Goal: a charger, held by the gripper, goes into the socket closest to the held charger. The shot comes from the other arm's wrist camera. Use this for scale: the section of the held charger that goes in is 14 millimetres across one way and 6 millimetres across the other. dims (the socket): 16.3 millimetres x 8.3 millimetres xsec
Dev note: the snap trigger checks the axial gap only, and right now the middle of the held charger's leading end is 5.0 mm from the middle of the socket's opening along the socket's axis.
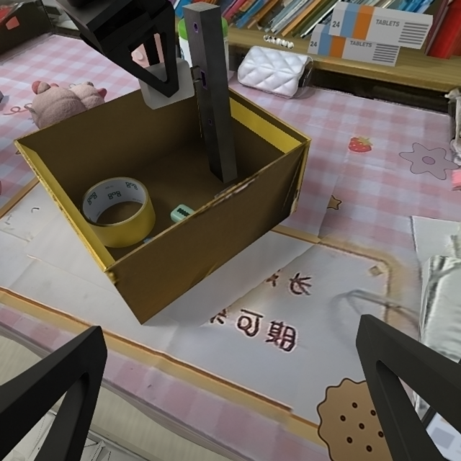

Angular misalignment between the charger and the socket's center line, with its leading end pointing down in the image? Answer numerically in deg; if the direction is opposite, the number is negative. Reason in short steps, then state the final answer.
Leading end at [199, 72]
50 mm back along its center line: [157, 86]
If it were straight, that would be at [157, 86]
The difference has a component of 0.3 px up in the image
At about 1.1 px/mm, that's 0.3 / 1.1 = 0.3 mm
Its tail end leans asin(0.3 / 50) = 0° that way
=> 0
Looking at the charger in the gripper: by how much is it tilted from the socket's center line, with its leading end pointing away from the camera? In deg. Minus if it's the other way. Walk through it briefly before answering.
If it were straight, the charger would be seen about 66° from end-on
It's seen about 65° from end-on
Its tail end leans 66 - 65 = 1° toward the camera, so its leading end points away from the camera
=> 1
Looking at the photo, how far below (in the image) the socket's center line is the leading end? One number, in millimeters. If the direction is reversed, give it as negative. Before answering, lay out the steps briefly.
Leading end at [199, 72], socket at [203, 79]
Gap along the axis ≈ 5.0 mm
Pushed straight in, it lands at [203, 71]
Its miss has a component of 8.1 px up in the image
Scale that way ≈ 1.02 px/mm
Offset = 8.1 / 1.02 = 7.9 mm
=> -7.9
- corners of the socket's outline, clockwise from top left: [200, 71], [204, 73], [206, 88], [203, 86]
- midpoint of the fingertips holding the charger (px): [166, 89]
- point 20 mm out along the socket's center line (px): [187, 85]
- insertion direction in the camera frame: [0.84, -0.44, 0.31]
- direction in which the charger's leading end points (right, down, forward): [0.84, -0.44, 0.33]
